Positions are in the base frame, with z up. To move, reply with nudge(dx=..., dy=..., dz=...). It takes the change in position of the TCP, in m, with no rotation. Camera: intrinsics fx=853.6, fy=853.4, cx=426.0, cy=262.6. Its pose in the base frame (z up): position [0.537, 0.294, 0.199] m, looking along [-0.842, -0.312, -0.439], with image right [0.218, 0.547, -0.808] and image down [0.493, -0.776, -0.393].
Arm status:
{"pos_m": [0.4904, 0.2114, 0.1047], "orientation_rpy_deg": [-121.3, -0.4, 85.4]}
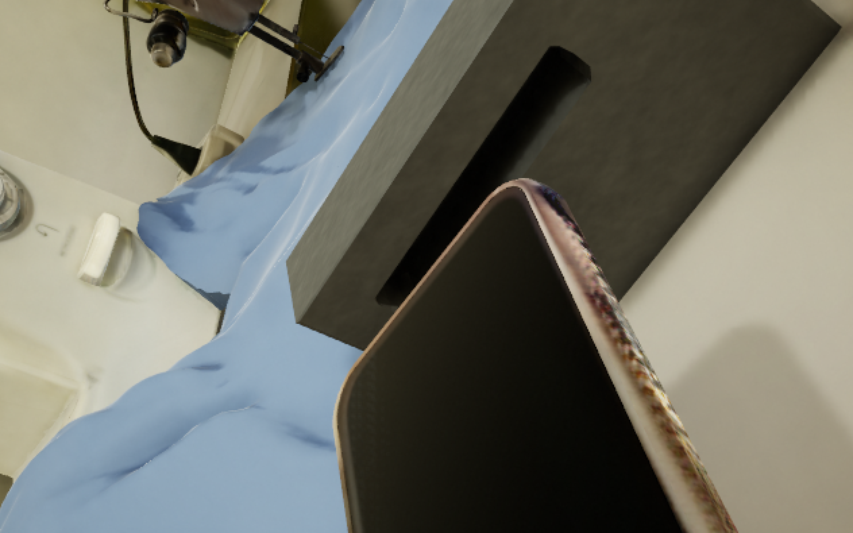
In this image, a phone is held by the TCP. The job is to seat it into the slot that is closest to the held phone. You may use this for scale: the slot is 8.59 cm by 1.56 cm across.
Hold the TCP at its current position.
nudge(dx=0.0000, dy=0.0000, dz=0.0000)

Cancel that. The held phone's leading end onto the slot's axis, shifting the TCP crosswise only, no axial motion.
nudge(dx=0.0000, dy=0.0200, dz=-0.0110)
